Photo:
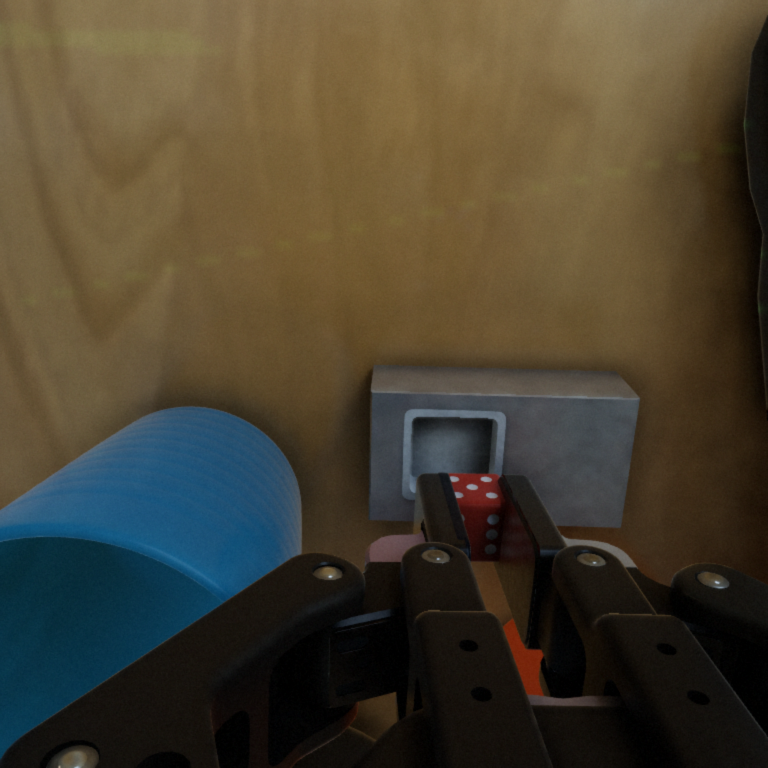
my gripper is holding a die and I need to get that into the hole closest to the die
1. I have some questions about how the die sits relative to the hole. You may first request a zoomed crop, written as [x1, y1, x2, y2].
[370, 370, 610, 610]
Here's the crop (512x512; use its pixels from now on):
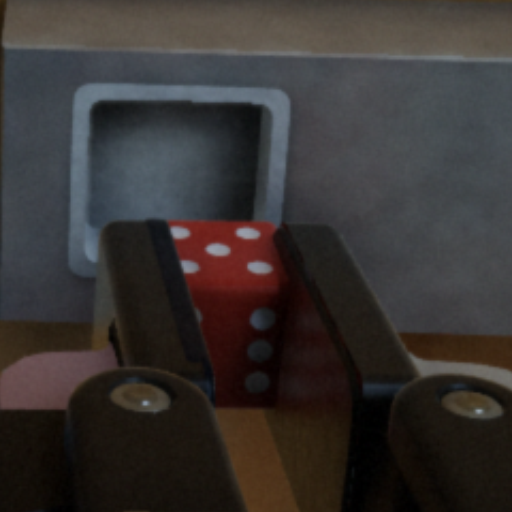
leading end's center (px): x=203, y=277
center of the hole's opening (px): x=177, y=184
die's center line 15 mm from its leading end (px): x=223, y=348
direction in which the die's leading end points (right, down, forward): [-0.03, -0.34, 0.94]
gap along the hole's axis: 10 mm
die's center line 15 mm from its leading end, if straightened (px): x=215, y=346
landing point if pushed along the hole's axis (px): x=196, y=236
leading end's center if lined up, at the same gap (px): x=183, y=223
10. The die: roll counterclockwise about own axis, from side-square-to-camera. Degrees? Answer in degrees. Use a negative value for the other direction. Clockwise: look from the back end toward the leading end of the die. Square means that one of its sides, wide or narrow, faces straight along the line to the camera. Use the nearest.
-17
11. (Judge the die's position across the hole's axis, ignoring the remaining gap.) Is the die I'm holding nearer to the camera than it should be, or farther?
It's farther than it should be.
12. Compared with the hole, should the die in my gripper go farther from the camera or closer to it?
It should go closer to the camera.
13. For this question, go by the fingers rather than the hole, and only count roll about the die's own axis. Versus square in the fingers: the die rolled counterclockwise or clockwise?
counterclockwise
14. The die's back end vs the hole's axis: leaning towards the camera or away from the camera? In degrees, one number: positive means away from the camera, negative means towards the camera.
1
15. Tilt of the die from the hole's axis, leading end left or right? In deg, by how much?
left, 3 degrees
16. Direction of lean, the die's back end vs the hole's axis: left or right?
right
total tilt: 3 degrees
